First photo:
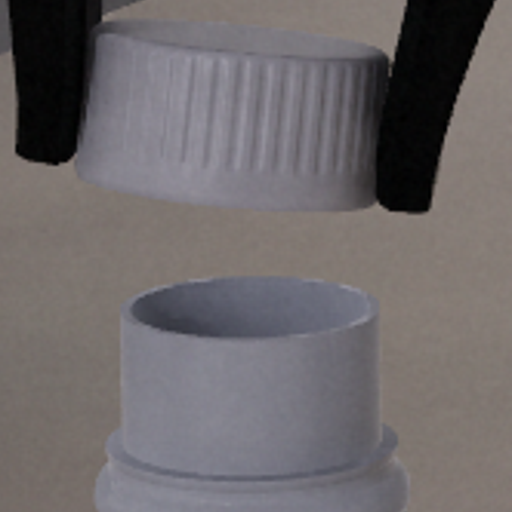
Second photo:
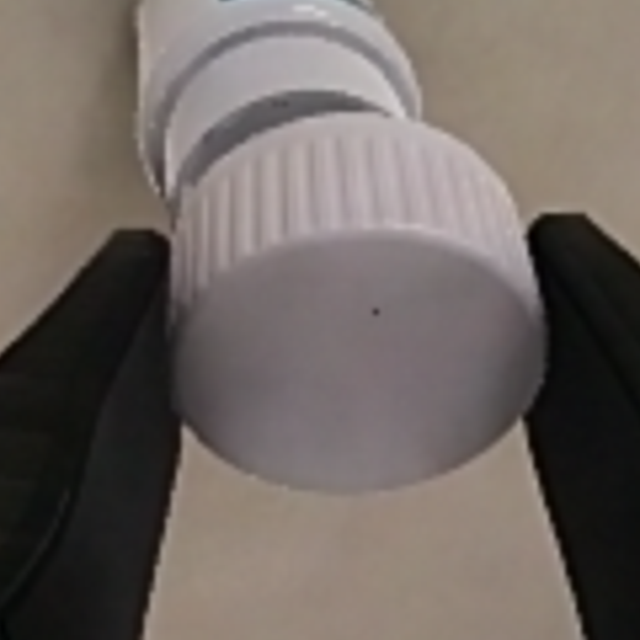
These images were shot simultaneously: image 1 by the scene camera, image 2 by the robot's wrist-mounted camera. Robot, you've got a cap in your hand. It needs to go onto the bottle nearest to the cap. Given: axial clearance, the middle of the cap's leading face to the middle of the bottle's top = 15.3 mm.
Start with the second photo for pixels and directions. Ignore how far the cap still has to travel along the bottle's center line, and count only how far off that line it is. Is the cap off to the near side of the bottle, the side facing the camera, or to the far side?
near

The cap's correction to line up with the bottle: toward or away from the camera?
Away

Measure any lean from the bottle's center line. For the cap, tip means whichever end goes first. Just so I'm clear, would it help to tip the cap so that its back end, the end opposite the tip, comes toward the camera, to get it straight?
Yes

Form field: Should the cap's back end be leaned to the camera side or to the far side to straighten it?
The back end should be leaned 5° to the camera side.

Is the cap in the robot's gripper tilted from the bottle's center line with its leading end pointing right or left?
right

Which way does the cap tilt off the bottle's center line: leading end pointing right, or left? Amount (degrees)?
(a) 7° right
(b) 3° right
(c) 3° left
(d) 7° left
a

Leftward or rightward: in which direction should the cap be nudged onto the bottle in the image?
Leftward
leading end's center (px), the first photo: (226, 188)
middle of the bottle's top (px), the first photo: (250, 307)
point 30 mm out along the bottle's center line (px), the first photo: (246, 62)
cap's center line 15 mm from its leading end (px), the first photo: (238, 63)
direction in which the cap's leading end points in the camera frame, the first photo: [-0.11, 0.99, 0.11]
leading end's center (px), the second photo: (346, 256)
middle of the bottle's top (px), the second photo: (304, 211)
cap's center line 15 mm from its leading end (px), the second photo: (357, 356)
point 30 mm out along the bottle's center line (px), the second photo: (348, 367)
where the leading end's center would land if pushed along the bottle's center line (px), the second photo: (324, 186)
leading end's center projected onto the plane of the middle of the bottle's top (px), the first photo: (228, 314)

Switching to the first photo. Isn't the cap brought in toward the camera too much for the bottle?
Yes

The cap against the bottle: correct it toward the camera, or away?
away

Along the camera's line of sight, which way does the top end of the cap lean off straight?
Away from the camera

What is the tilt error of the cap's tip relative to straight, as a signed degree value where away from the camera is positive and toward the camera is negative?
-6°

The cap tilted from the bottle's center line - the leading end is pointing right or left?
left
